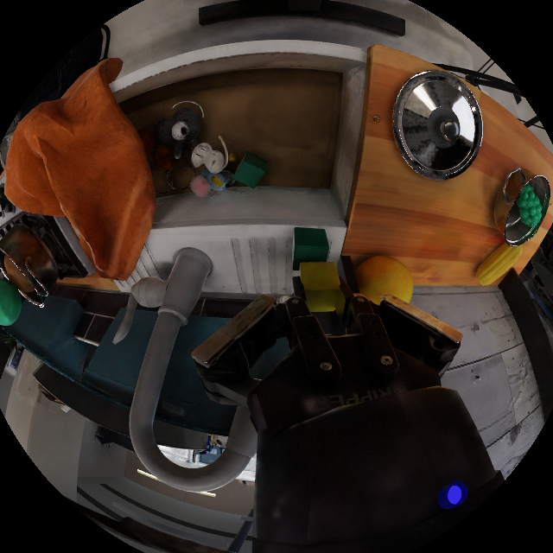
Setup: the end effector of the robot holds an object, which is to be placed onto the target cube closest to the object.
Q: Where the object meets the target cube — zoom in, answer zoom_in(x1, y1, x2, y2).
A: zoom_in(250, 210, 350, 310)
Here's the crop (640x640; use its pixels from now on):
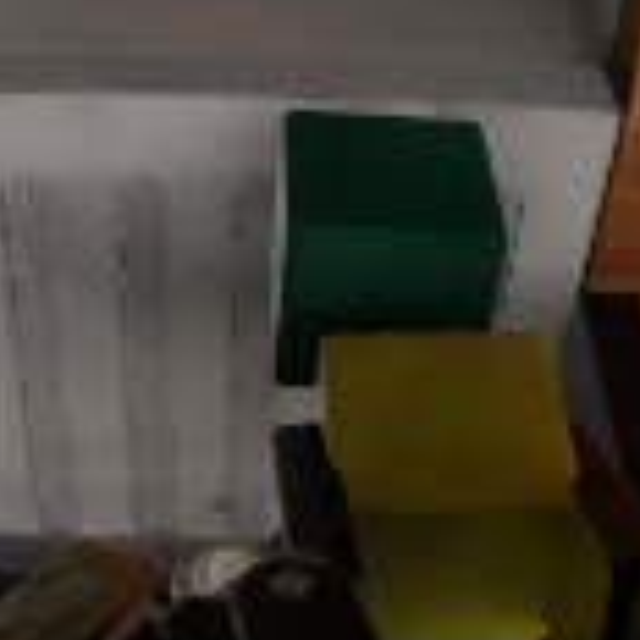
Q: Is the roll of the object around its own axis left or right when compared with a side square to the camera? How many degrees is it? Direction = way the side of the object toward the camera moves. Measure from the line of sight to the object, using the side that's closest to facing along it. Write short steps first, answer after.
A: Across its leading end, its midline runs from [314, 409] to [528, 407]
Square to the camera, that would run from [315, 424] to [530, 391]
So it's rolled about 12° right
Answer: 12° right
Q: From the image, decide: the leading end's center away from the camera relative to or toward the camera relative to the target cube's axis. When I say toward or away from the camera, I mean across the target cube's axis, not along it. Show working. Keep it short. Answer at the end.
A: Leading end at [423, 408], target cube at [388, 321]
Gap along the axis ≈ 10.8 mm
Pushed straight on, it lands at [416, 351]
Its miss has a component of 33.0 px away from the camera
Scale that way ≈ 5.23 px/mm
Offset = 33.0 / 5.23 = 6.3 mm
Answer: Away
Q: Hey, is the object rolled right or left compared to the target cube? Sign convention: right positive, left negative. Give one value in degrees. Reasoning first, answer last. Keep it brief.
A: Across its leading end, its midline runs from [314, 409] to [528, 407]
Matched to the target cube, that would run from [315, 405] to [527, 410]
So it's rolled about 3° left
Answer: -3
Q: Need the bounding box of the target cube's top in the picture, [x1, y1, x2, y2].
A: [272, 232, 514, 400]
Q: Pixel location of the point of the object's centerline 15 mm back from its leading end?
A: [436, 495]
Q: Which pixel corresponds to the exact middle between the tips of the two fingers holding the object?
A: [429, 482]
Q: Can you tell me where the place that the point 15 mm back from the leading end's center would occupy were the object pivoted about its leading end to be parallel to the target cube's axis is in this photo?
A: [432, 495]
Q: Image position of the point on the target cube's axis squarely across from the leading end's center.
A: [394, 378]
